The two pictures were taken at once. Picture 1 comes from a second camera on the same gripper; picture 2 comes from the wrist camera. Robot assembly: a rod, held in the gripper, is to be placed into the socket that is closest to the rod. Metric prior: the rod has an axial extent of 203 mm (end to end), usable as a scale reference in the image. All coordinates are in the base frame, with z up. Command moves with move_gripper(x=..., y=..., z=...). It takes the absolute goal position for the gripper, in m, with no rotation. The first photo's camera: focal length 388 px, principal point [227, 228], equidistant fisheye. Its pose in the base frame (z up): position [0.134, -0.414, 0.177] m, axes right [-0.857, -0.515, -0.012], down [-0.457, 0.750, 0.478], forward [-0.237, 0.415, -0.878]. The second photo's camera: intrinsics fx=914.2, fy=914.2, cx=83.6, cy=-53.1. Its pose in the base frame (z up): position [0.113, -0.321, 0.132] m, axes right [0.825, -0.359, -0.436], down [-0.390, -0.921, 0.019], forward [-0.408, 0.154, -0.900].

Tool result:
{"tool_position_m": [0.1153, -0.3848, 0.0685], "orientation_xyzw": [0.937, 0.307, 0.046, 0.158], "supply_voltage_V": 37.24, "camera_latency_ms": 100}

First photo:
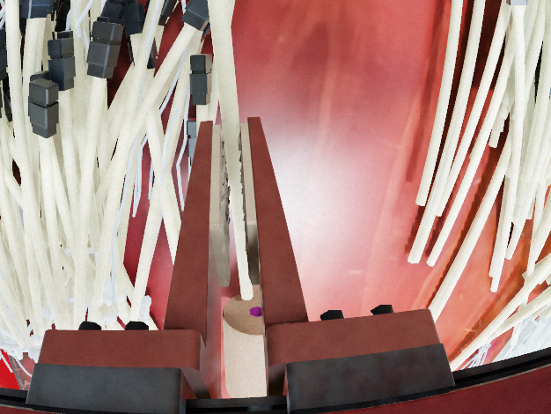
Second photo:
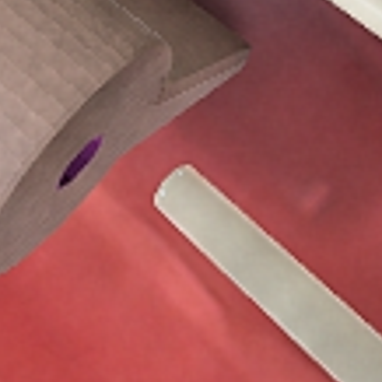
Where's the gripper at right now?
[0.1153, -0.3848, 0.0685]
